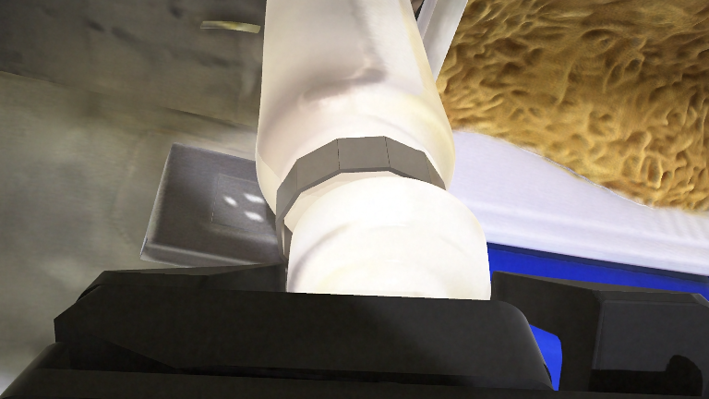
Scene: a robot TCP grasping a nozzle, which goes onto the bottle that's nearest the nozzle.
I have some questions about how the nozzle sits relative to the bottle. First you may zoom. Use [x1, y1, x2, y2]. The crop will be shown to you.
[190, 59, 530, 399]
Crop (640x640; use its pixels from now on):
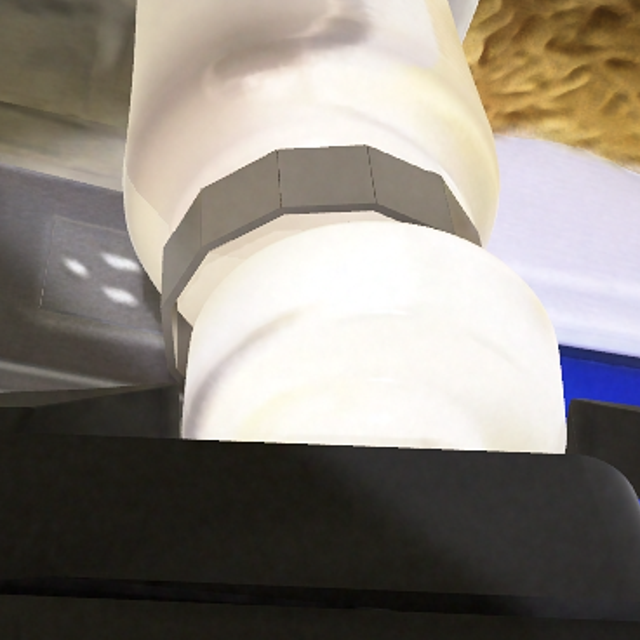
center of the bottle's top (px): x=327, y=333
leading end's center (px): x=373, y=367
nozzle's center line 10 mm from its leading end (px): x=373, y=419
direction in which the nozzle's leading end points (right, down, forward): [0.04, -0.67, 0.75]
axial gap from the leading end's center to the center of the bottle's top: 7.5 mm
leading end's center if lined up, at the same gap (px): x=331, y=369
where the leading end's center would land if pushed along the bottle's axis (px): x=368, y=331
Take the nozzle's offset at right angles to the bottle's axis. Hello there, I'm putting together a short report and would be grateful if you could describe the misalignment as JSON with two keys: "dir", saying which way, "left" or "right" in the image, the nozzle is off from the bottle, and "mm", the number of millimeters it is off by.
{"dir": "right", "mm": 6.1}
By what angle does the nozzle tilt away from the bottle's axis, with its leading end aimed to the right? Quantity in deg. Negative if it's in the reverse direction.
6
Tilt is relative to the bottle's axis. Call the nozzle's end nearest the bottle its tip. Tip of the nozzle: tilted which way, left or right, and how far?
6° to the right
